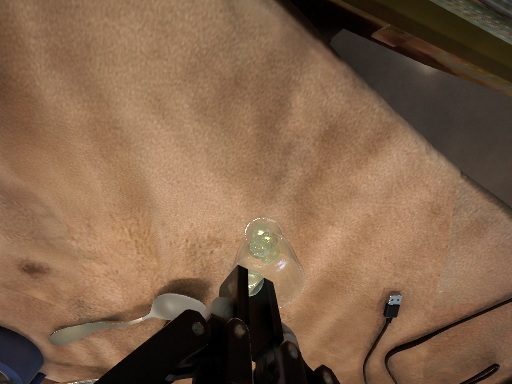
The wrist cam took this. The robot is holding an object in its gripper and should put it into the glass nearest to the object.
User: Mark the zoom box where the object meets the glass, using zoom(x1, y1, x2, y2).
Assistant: zoom(130, 170, 330, 370)
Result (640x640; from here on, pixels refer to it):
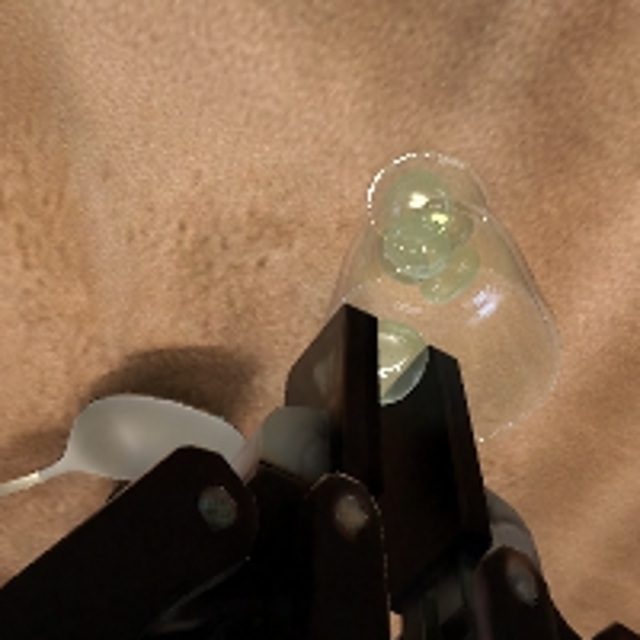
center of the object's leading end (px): x=380, y=349
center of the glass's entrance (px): x=439, y=363
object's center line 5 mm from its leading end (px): x=380, y=368
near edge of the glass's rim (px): x=438, y=269
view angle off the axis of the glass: 46 degrees
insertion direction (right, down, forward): [-0.01, -0.39, 0.92]
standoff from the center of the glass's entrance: 4 mm
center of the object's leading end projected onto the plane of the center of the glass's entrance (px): x=381, y=333
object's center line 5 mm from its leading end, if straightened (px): x=380, y=369
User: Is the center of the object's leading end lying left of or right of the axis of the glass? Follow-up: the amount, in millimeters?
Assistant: left, 12 mm
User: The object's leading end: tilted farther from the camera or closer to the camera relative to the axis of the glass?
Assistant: farther
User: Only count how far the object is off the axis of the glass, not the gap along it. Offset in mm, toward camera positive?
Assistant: 8 mm
